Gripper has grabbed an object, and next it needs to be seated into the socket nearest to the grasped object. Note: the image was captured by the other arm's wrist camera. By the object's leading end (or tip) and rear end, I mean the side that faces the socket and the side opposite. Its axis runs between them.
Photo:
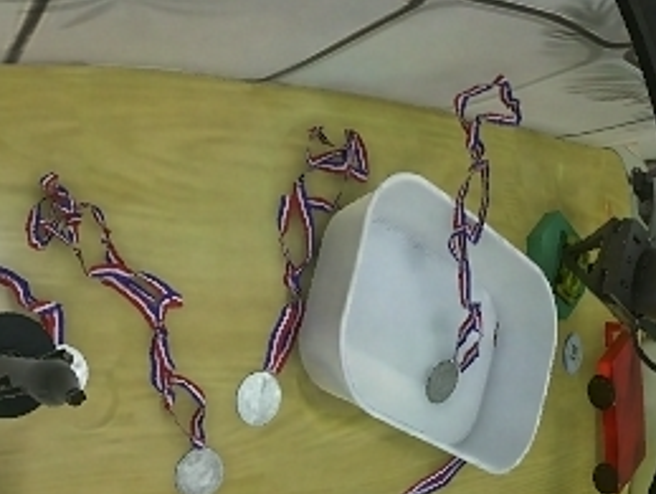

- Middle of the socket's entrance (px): (564, 264)
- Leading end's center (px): (567, 270)
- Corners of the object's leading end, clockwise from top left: (564, 234), (582, 250), (568, 307), (551, 292)
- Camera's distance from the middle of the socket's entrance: 70.2 cm
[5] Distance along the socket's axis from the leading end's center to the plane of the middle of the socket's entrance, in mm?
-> Hard to tell at this size: about 0 to 35 mm. A closer look would settle it.
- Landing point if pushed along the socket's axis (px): (563, 271)
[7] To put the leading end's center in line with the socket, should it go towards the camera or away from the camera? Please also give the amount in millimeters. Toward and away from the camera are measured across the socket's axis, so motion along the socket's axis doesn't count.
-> Hard to tell from this view: somewhere between 11 mm towards and 12 mm away. A closer look or another angle would help.
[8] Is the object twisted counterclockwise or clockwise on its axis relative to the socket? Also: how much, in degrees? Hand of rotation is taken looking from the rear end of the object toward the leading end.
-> 6° counterclockwise
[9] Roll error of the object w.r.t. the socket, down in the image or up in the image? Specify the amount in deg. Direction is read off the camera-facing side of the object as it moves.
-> 6° down
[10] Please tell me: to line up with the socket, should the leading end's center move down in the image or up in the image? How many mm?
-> Hard to tell from this view: probably between 9 mm up and 1 mm down. A closer look or another angle would help.
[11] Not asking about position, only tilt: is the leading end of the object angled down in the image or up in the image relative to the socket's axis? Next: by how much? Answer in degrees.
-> 5° up
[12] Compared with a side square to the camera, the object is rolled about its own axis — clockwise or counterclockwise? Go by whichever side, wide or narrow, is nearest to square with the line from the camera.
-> Clockwise
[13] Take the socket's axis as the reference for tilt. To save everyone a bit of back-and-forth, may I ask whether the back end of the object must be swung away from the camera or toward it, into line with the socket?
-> Away
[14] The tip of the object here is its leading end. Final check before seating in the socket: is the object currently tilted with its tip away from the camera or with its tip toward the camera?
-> It is tilted with its tip 7° away from the camera.
